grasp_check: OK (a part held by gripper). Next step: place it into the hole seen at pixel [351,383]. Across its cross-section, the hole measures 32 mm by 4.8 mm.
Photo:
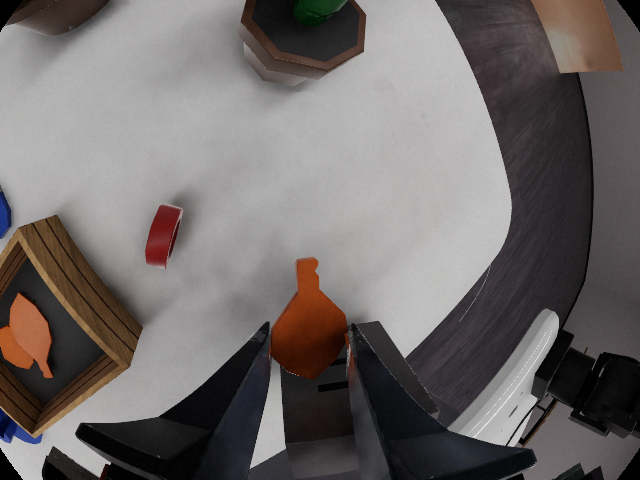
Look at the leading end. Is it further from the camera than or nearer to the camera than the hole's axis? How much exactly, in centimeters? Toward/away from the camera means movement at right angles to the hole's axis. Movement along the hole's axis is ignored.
0.22 cm nearer

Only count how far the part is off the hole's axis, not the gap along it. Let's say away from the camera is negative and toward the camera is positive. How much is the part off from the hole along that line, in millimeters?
+2.2 mm

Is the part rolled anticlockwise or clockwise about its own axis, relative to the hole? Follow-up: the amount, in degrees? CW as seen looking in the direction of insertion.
12° anticlockwise

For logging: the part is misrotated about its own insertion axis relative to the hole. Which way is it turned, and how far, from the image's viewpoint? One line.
counterclockwise 12 degrees

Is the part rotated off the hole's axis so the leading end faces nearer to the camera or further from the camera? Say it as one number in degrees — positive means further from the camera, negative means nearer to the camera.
1

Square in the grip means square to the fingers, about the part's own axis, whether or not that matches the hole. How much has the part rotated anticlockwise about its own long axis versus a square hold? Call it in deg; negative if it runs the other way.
23
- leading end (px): [312, 378]
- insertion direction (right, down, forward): [0.03, 0.96, 0.26]
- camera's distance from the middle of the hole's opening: 13.0 cm
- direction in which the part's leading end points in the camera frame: [0.03, 0.96, 0.27]
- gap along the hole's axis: 0.66 cm
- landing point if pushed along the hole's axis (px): [313, 387]
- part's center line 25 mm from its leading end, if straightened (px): [309, 334]
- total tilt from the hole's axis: 1°
